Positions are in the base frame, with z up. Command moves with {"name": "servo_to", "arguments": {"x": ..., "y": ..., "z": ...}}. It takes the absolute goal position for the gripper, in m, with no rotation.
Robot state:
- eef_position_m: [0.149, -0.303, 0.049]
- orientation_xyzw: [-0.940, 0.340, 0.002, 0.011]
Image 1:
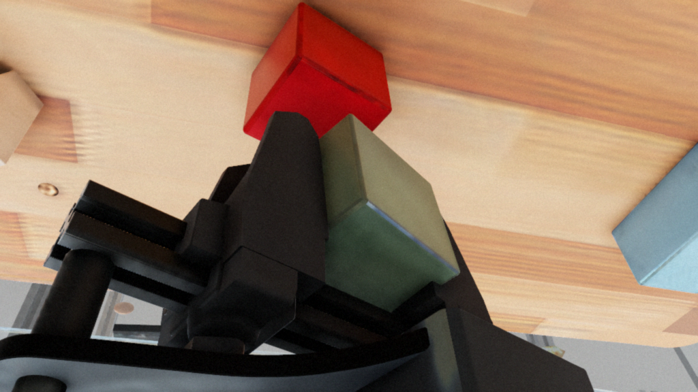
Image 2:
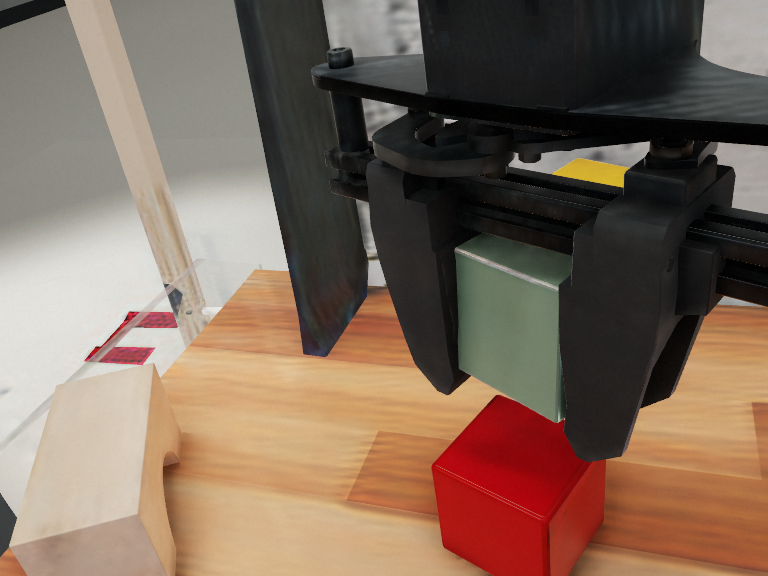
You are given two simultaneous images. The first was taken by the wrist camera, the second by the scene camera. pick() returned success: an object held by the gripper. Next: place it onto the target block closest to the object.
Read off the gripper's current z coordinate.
0.049 m

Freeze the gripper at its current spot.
{"name": "servo_to", "arguments": {"x": 0.149, "y": -0.303, "z": 0.049}}

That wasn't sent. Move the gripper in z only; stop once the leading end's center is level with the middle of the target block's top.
{"name": "servo_to", "arguments": {"x": 0.149, "y": -0.303, "z": 0.025}}
